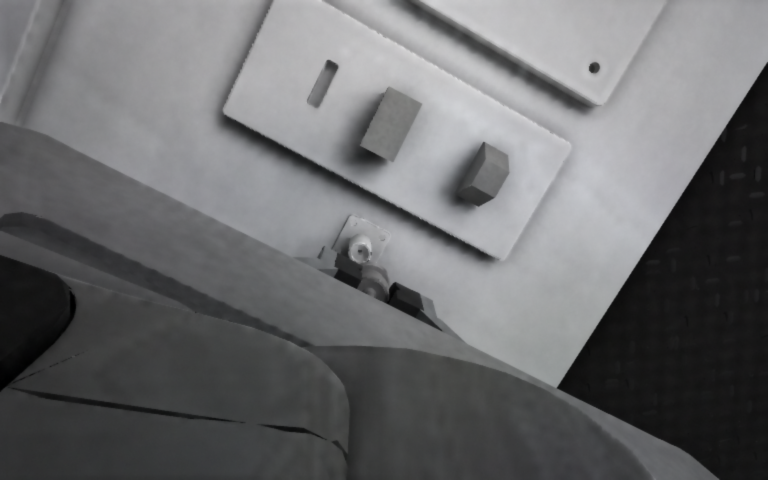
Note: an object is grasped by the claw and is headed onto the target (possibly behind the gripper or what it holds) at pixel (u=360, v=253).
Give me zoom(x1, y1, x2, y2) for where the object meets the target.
zoom(320, 200, 440, 320)
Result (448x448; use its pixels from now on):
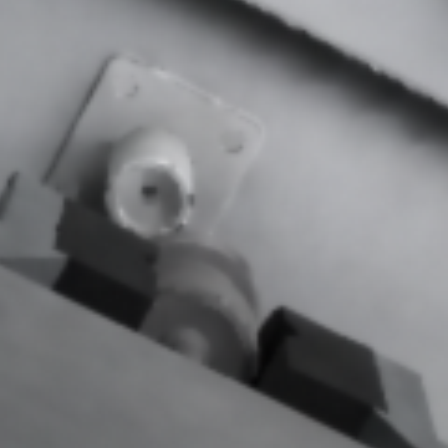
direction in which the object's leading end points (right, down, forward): [-0.02, -0.27, 0.96]
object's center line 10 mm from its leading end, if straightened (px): (183, 333)
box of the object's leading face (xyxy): [105, 228, 260, 374]
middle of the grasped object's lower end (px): (182, 302)

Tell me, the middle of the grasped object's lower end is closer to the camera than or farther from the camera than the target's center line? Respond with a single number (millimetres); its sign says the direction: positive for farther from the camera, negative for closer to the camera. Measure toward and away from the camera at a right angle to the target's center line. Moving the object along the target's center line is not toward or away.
+9.6

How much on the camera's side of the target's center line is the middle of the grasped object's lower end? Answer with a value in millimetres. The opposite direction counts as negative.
-9.6

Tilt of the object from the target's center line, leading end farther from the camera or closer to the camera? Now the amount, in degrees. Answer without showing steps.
closer, 4 degrees

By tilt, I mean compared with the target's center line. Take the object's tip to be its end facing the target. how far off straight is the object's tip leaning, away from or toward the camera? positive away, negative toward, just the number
-4°
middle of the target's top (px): (149, 201)
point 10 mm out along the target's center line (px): (148, 227)
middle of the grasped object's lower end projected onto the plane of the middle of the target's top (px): (182, 298)
